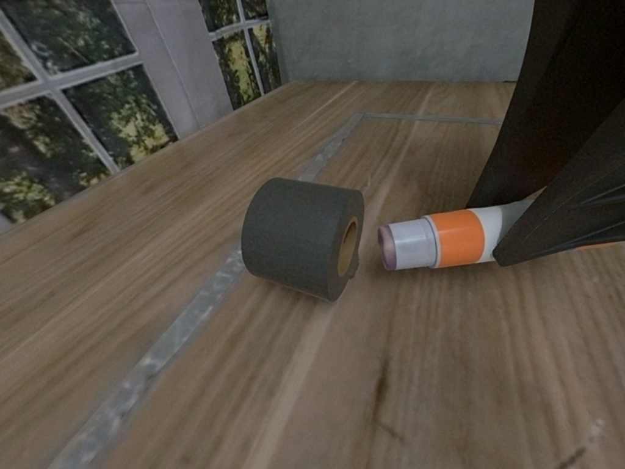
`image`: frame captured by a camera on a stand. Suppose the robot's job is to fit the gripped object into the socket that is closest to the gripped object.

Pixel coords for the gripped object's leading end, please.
(379, 248)
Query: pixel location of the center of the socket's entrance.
(348, 246)
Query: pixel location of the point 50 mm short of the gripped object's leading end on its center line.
(479, 234)
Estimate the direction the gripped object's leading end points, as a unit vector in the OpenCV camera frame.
[-0.98, 0.15, 0.12]
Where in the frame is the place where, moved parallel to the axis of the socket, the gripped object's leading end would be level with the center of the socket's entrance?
(350, 241)
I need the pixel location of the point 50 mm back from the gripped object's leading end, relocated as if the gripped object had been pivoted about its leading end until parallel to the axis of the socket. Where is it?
(489, 274)
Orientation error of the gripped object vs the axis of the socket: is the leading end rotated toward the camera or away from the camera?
Toward
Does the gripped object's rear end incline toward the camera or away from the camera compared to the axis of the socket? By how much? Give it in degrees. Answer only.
Away, 14 deg
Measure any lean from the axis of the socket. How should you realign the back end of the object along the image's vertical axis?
Tilt it down
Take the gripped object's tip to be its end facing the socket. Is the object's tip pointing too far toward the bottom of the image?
Yes
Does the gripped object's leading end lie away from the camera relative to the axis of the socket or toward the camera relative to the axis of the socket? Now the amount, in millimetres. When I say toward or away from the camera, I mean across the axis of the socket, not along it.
Hard to tell from this view: probably between 5 mm toward and 6 mm away. A closer look or another angle would help.
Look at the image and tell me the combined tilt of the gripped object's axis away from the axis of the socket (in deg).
26 deg
